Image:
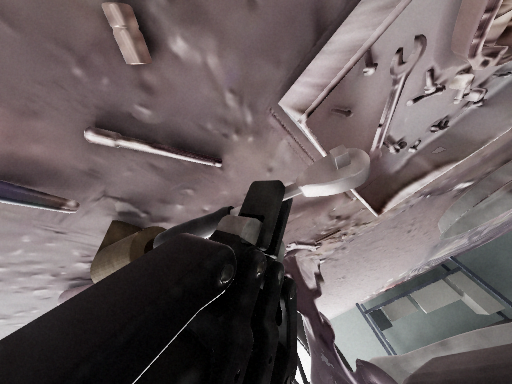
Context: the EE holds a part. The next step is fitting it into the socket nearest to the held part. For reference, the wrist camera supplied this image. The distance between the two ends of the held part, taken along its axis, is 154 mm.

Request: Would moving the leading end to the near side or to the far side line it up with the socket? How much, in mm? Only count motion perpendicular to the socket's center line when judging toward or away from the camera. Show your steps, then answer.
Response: Leading end at (158, 245), socket at (157, 250)
Gap along the axis ≈ 15.4 mm
Pushed straight in, it lands at (146, 250)
Its miss has a component of 9.8 px to the near side
Scale that way ≈ 1.19 px/mm
Offset = 9.8 / 1.19 = 8.2 mm
Final answer: far side, 8.2 mm
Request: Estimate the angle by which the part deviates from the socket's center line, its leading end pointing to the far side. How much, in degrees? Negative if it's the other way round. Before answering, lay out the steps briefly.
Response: If it were straight, the part would be seen about 35° from end-on
It's seen about 35° from end-on
Its rear end leans 35 - 35 = 0°
Final answer: 0
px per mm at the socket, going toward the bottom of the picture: 1.1
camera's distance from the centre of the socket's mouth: 17.4 cm
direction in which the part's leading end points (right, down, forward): [-0.86, 0.38, 0.34]
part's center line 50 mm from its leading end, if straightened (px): (205, 226)
